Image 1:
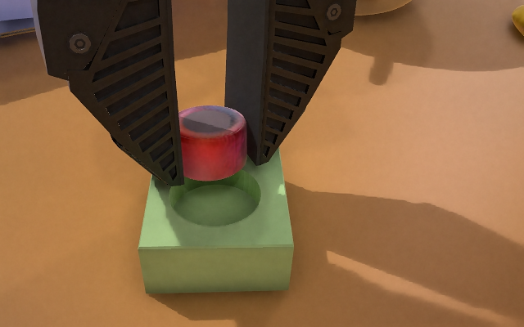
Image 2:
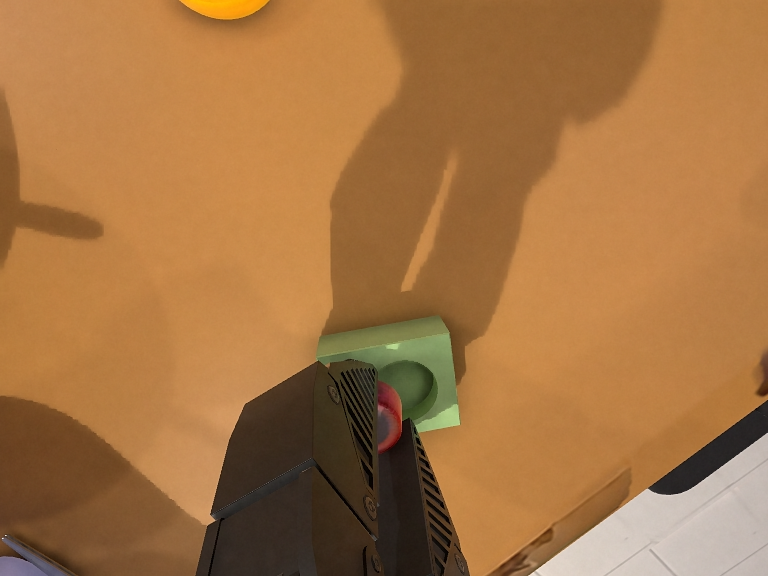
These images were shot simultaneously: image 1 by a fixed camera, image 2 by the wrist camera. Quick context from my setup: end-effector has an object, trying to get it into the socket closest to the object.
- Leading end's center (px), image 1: (209, 161)
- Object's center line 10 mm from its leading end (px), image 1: (207, 135)
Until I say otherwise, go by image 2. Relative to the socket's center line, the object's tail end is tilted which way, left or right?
Left
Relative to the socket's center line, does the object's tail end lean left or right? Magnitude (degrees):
6 deg left
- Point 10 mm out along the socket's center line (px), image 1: (214, 167)
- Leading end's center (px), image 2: (371, 404)
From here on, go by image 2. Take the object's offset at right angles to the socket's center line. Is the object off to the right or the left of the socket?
It's off to the left.
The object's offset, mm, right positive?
-13.6 mm
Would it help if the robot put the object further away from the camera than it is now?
No
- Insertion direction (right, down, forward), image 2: [-0.08, -0.27, 0.96]
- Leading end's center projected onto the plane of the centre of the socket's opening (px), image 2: (370, 402)
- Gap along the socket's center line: 1.3 mm
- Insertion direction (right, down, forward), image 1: [-0.04, 0.78, 0.63]
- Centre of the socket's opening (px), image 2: (403, 392)
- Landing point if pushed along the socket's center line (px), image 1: (209, 164)
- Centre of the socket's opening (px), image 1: (215, 192)
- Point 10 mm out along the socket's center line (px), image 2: (406, 406)
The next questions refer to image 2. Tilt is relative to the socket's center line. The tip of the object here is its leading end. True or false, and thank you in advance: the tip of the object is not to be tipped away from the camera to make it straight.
False
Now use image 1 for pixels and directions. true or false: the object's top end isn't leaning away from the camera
false
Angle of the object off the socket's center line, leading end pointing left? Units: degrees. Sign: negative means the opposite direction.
-1
